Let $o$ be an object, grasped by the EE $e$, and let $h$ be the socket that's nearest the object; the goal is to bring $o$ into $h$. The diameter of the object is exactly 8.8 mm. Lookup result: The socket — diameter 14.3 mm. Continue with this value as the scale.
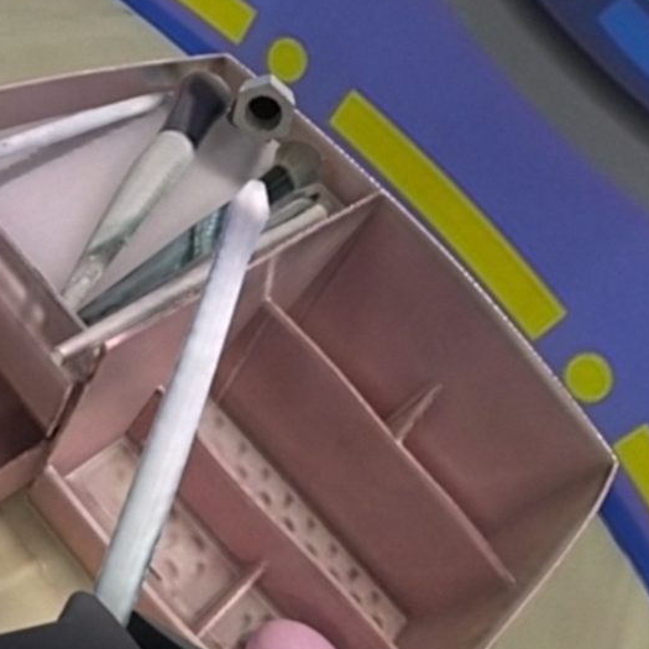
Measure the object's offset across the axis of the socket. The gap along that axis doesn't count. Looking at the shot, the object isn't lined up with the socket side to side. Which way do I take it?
Left
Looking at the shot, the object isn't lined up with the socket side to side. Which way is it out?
Right
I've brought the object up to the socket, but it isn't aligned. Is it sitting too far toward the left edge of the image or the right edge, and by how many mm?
The right edge, 0.9 mm
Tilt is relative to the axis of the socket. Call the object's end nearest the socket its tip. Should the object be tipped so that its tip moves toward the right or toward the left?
Its tip should move toward the left.
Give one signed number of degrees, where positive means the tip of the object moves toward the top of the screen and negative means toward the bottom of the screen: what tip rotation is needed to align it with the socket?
-26
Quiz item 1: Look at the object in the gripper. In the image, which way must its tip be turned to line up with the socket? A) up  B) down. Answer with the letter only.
B
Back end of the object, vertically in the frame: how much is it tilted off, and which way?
26°, down
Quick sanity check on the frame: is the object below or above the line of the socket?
Below
